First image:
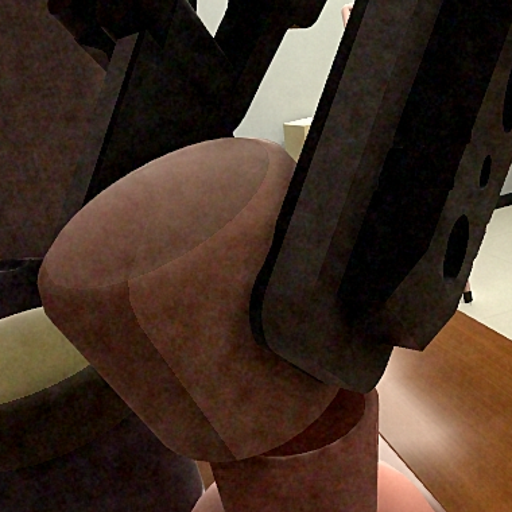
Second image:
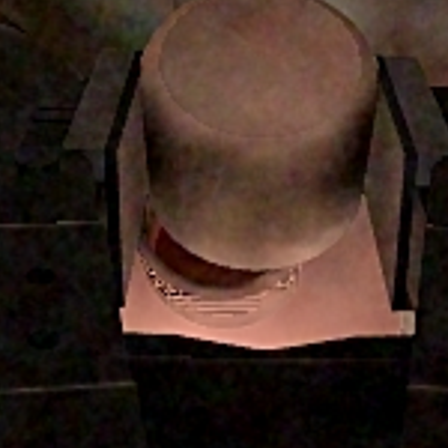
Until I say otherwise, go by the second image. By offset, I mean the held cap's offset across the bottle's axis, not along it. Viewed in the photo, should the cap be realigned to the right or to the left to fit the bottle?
Left

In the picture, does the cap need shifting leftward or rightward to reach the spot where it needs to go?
It needs shifting leftward.

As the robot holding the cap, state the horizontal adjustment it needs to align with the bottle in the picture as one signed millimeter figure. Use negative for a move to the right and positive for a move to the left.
+5.6 mm

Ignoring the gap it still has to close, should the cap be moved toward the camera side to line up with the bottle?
Yes

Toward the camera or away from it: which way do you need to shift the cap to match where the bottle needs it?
Toward

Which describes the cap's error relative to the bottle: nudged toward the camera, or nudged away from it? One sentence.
It's nudged away from the camera.

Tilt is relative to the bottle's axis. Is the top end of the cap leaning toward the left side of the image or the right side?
Right side

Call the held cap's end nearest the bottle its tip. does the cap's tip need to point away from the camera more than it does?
yes

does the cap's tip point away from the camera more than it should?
no

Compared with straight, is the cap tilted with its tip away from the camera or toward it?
It's tilted with its tip toward the camera.
